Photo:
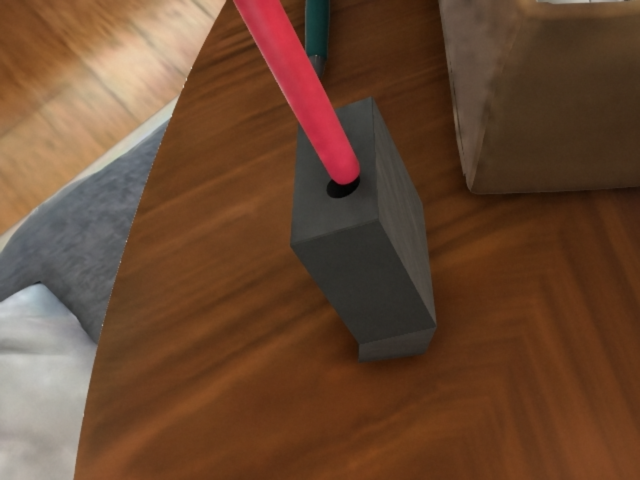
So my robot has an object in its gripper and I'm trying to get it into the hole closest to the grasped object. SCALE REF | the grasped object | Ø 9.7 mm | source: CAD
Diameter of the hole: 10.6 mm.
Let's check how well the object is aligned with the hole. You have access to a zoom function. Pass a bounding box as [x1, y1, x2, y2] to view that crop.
[260, 50, 440, 230]
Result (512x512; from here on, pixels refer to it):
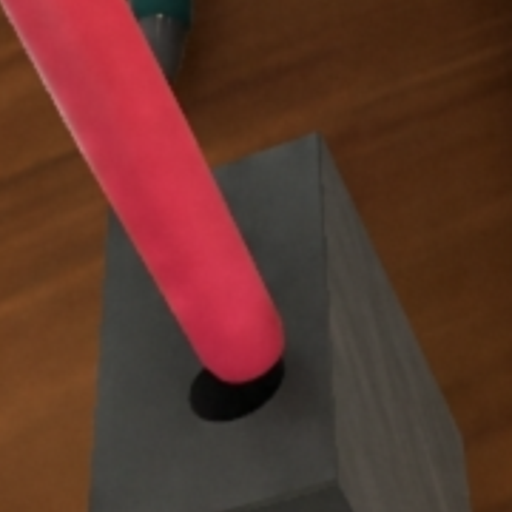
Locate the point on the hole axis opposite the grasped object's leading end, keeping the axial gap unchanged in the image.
(231, 374)
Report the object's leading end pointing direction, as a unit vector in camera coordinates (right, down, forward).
[0.39, 0.63, 0.67]
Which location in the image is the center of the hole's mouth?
(236, 382)
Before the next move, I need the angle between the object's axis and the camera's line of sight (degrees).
51.1 degrees
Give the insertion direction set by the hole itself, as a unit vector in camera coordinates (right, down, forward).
[0.41, 0.62, 0.67]
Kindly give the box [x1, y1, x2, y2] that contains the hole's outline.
[188, 344, 284, 422]
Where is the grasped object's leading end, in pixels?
(251, 360)
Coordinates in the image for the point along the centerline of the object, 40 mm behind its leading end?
(82, 38)
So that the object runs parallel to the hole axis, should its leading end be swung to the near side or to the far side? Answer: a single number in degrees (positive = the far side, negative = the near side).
-0.4
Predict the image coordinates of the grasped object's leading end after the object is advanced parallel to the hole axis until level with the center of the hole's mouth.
(256, 369)
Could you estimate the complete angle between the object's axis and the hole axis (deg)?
1.1 degrees
